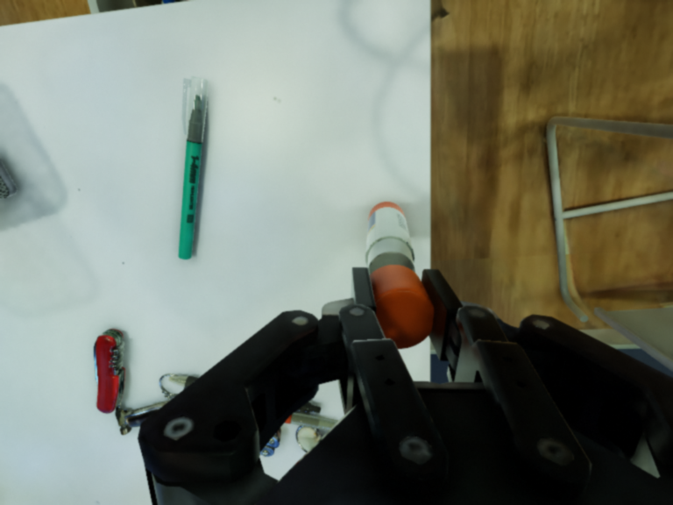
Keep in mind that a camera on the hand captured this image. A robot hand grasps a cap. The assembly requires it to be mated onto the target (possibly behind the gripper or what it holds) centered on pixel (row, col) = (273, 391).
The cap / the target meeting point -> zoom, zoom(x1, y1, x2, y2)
zoom(340, 240, 470, 370)
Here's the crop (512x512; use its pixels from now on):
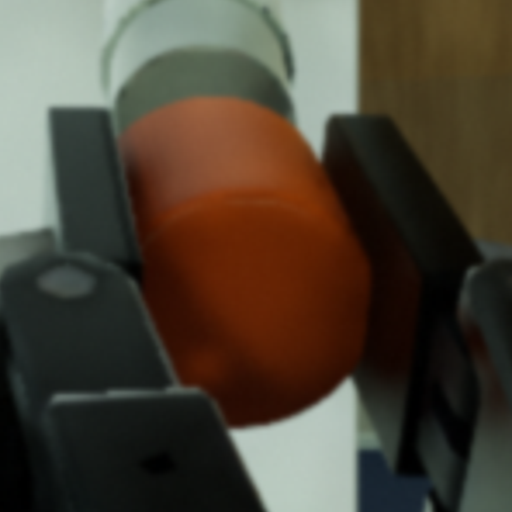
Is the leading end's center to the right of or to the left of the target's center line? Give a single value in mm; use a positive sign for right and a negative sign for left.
-0.2
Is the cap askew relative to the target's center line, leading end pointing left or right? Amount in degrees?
5.9° left
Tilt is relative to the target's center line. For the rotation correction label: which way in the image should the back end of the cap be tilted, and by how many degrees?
Left, 5.9°
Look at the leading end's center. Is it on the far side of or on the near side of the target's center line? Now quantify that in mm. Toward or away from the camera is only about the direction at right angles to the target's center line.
0.3 mm to the near side
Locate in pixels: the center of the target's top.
(202, 131)
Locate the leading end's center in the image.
(206, 206)
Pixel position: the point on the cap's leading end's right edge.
(326, 193)
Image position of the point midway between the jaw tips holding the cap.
(208, 192)
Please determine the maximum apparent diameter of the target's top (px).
189
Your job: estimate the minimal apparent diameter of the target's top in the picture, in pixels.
167
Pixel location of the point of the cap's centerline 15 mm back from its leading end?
(226, 268)
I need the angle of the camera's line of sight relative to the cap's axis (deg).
26.7
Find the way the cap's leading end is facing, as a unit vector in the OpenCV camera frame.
[0.00, -0.33, 0.94]
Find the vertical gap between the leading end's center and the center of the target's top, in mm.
21.5
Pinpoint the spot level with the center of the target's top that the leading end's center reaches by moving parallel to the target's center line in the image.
(200, 129)
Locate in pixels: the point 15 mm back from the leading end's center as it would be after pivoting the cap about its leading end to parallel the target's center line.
(212, 272)
